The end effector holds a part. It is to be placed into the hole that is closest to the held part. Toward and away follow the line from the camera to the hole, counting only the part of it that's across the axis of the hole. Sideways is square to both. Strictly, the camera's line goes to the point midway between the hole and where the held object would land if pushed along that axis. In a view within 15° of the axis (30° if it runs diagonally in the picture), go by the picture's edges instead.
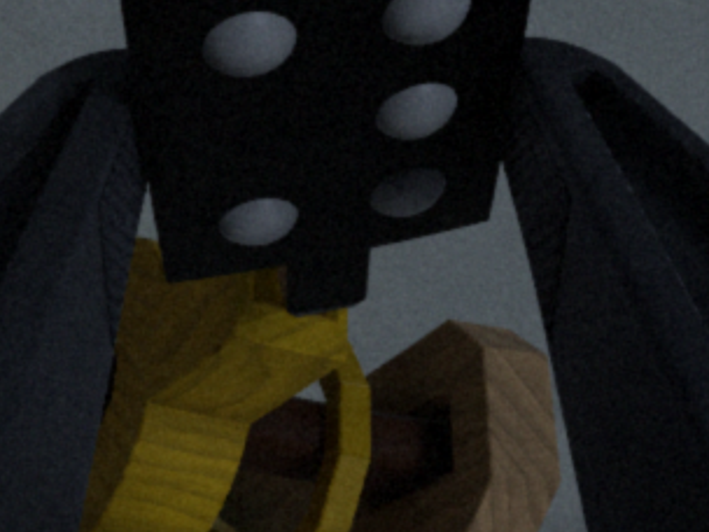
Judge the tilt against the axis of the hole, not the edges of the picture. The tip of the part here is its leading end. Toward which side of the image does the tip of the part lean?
Right
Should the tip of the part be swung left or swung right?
It should be swung left.
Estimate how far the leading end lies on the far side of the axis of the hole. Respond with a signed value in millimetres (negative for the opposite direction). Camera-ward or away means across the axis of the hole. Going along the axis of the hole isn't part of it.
-9.7
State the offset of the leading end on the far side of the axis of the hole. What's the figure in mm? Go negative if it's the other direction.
-9.7
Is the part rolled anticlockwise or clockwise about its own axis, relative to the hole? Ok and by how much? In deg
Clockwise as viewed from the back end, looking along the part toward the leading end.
14 degrees anticlockwise
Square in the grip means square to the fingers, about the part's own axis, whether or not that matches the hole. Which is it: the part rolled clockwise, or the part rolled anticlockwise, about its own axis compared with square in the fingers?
anticlockwise
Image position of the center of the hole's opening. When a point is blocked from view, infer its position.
(294, 283)
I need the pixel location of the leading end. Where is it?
(321, 300)
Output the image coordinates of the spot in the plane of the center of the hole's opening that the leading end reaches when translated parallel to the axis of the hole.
(261, 347)
